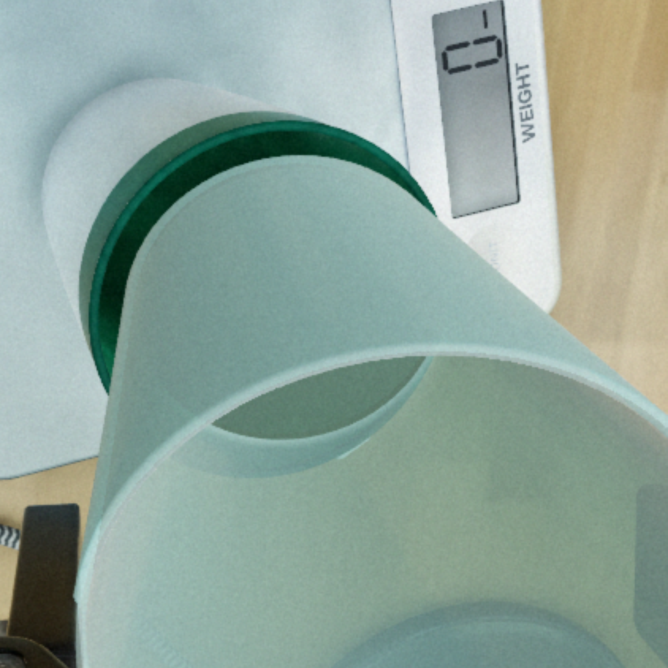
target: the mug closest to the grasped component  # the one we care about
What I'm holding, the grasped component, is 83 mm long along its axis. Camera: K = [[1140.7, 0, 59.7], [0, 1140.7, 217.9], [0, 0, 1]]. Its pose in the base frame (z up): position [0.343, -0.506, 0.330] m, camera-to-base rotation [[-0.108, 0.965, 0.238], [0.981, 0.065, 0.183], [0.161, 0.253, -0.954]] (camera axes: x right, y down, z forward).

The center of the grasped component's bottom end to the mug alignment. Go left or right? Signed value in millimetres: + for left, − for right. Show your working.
Leading end at (286, 304), mug at (274, 307)
Gap along the axis ≈ 17.4 mm
Pushed straight in, it lands at (255, 275)
Its miss has a component of 20.8 px left
Scale that way ≈ 4.89 px/mm
Offset = 20.8 / 4.89 = 4.3 mm
Answer: -4.3
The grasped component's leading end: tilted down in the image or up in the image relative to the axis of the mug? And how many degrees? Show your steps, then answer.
Leading end at (286, 304)
50 mm back along its center line: (343, 469)
If it were straight, that would be at (413, 422)
The difference has a component of 46.9 px down in the image
At about 6.58 px/mm, that's 46.9 / 6.58 = 7.1 mm
Its back end leans asin(7.1 / 50) = 8° that way, so its leading end points up in the image
Answer: Up, 8°
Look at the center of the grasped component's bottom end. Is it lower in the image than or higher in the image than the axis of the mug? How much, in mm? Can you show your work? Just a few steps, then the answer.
Leading end at (286, 304), mug at (274, 307)
Gap along the axis ≈ 17.4 mm
Pushed straight in, it lands at (255, 275)
Its miss has a component of 33.2 px up in the image
Scale that way ≈ 4.85 px/mm
Offset = 33.2 / 4.85 = 6.8 mm
Answer: Higher, 6.8 mm
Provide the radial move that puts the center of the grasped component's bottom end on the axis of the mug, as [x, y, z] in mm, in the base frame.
[6.3, 5.0, 0.0]
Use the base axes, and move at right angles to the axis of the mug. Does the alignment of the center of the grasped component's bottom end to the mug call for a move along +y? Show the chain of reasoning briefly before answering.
Move right ≈ 4.2 mm, along [-0.11, 0.99, 0.00]
Move down in the image ≈ 6.8 mm, along [0.99, 0.11, 0.00]
y: 4.2 × 0.99 + 6.8 × 0.11 = 4.9 mm
Answer: Yes
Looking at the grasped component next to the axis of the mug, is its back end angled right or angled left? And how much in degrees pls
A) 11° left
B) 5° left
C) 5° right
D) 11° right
A
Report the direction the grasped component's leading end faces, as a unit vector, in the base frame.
[-0.16, 0.17, -0.97]
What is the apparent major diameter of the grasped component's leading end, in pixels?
327 px
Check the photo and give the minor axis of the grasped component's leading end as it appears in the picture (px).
284 px
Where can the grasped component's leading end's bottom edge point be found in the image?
(275, 441)
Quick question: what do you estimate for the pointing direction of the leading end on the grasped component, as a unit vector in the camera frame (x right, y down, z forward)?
[0.02, -0.39, 0.92]
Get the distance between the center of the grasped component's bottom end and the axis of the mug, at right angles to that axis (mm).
8.1 mm
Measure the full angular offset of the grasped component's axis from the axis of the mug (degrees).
13°
